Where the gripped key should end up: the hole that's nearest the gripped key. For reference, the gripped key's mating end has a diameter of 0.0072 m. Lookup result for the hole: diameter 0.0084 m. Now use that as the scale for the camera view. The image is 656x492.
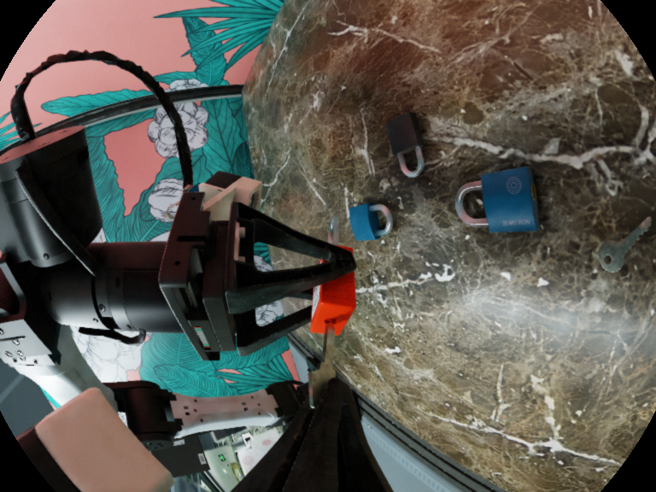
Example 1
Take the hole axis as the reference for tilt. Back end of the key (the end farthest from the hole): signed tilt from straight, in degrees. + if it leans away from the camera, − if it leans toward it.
-10°

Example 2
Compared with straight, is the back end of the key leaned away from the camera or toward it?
Toward the camera

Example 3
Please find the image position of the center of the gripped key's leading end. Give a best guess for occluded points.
[330, 323]

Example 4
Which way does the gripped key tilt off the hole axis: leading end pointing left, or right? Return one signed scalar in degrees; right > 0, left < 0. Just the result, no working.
+3

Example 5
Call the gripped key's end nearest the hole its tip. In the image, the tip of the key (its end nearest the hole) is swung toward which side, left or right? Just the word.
right

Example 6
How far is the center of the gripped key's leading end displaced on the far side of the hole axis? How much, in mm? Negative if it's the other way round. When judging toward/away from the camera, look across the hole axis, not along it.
-0.4

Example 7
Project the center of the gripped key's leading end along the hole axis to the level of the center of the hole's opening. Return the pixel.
[330, 321]

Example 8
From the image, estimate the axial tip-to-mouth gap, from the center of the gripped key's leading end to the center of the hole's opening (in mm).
1.6 mm

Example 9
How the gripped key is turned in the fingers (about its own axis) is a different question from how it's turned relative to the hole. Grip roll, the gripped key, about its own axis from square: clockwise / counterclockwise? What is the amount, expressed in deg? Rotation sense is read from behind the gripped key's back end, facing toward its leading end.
Hard to tell from this view: probably between 27 degrees clockwise and 12 degrees counterclockwise. I'd look again from closer, or from another side.

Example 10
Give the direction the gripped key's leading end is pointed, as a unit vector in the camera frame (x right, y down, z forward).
[0.07, -0.56, 0.82]
